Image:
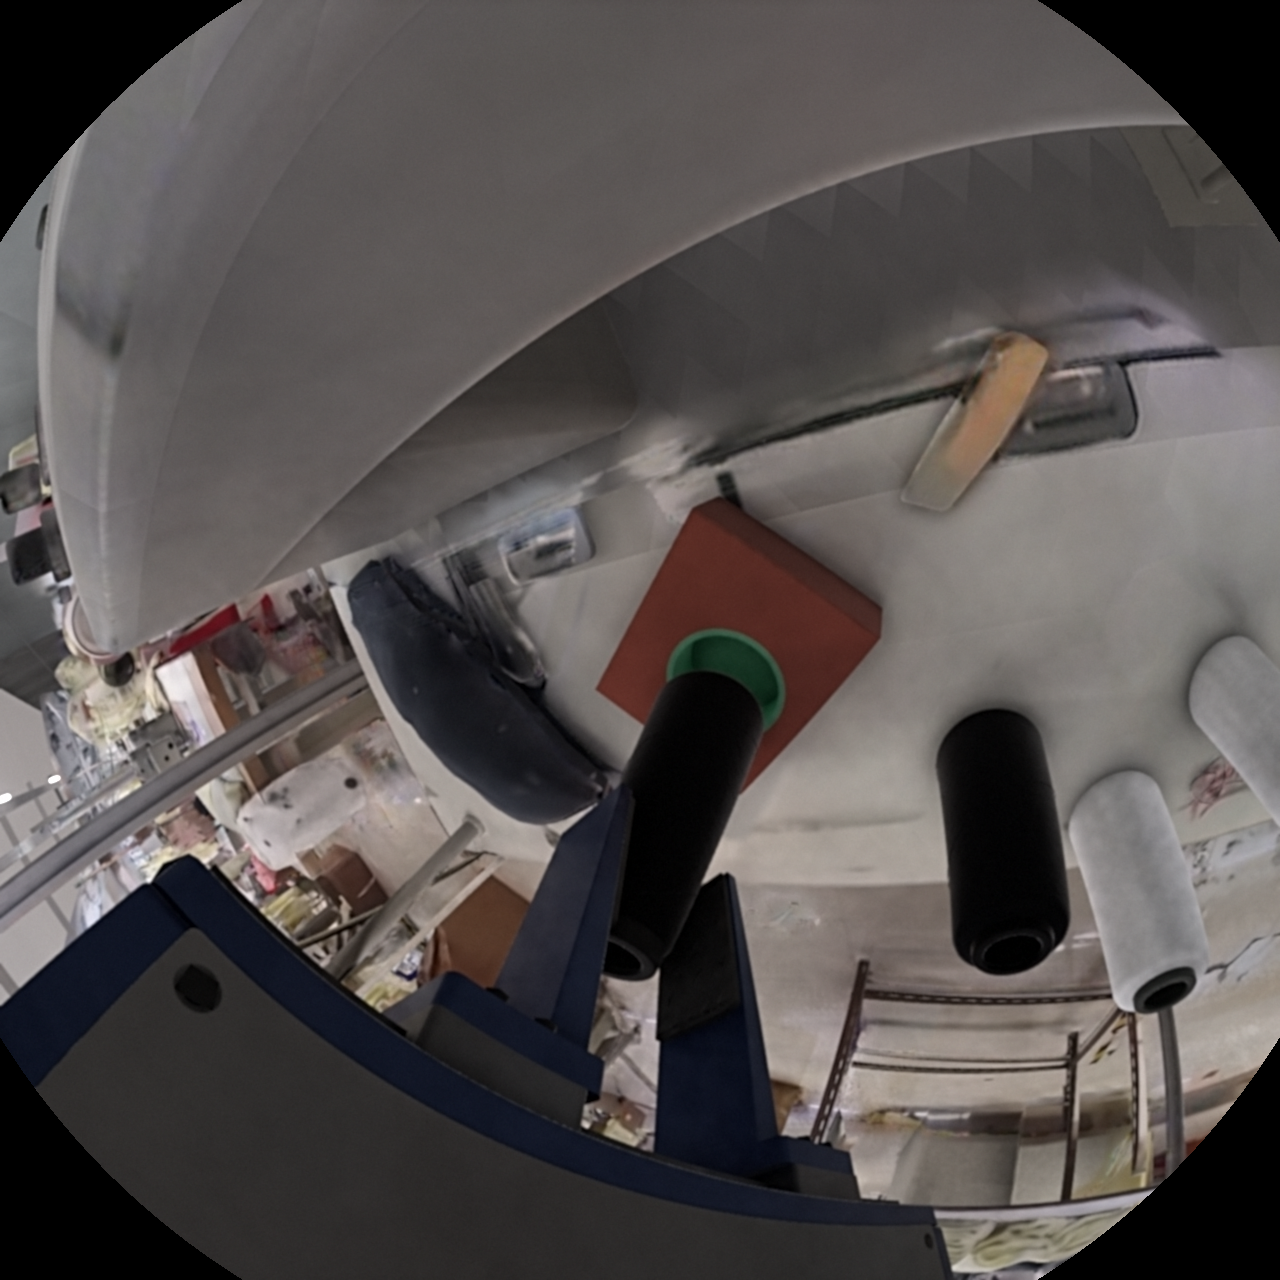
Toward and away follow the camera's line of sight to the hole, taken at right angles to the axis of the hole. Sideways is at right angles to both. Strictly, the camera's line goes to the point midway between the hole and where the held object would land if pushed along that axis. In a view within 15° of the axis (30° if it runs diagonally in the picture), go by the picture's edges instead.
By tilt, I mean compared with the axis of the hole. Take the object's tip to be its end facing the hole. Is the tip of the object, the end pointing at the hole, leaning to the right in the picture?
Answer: No
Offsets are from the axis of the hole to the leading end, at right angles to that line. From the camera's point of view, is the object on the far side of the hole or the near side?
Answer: The far side
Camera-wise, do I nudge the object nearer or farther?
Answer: nearer
